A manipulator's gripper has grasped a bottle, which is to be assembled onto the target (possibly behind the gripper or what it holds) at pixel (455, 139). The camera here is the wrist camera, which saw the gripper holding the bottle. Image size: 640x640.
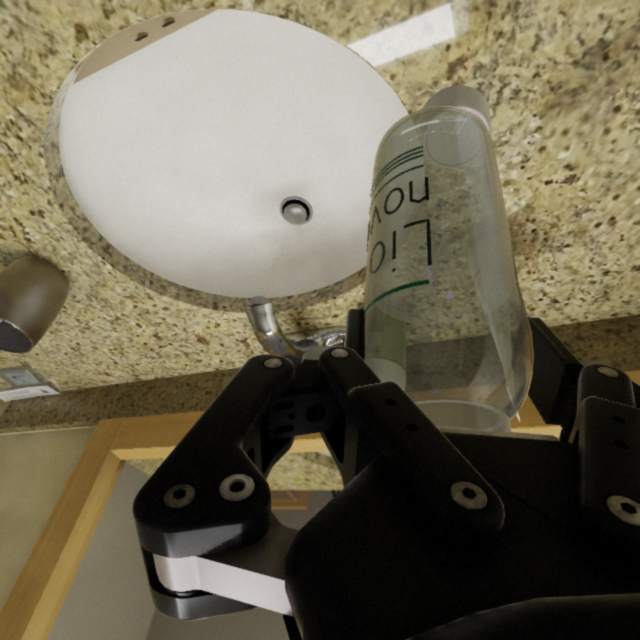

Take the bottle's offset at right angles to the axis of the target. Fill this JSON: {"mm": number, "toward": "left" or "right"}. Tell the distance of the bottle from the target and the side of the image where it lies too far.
{"mm": 11.9, "toward": "left"}
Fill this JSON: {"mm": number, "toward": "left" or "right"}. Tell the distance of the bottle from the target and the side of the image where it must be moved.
{"mm": 11.9, "toward": "right"}
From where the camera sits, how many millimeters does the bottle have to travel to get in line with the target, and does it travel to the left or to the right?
11.9 mm, to the right
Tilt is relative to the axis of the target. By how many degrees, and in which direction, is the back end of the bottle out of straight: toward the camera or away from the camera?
11°, away from the camera
